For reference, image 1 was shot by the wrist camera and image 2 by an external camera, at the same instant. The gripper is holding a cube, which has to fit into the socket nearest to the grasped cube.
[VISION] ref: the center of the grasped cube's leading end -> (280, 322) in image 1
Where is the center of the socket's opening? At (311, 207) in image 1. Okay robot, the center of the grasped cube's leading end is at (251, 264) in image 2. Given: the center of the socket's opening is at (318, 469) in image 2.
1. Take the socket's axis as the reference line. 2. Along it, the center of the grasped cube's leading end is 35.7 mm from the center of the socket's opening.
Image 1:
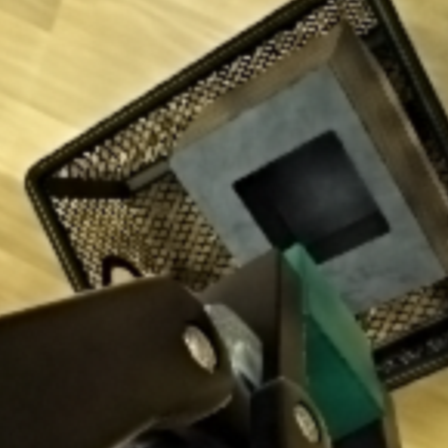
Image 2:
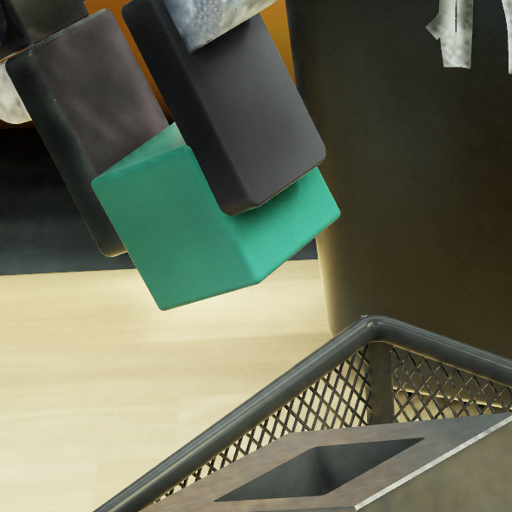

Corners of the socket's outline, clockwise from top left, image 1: (230, 183), (332, 127), (392, 231), (292, 277)
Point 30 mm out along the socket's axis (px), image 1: (289, 274)
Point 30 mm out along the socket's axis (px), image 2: (267, 301)
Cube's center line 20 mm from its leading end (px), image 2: (195, 161)
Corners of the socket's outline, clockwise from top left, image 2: (210, 502), (314, 446), (428, 437), (324, 495)
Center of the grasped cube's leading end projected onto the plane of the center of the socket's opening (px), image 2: (312, 461)
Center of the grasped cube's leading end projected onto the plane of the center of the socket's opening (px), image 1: (306, 237)

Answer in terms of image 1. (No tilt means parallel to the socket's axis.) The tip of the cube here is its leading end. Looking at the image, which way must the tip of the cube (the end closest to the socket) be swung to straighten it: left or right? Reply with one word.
right

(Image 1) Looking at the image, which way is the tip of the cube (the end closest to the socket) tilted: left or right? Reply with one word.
left

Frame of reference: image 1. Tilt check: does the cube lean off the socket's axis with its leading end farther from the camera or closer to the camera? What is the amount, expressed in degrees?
Farther, 6 degrees

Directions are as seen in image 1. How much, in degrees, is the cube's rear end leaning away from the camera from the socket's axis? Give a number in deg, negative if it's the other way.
-6

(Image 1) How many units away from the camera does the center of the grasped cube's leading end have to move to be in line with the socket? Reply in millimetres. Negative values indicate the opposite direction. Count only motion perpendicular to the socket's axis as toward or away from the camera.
-7.6
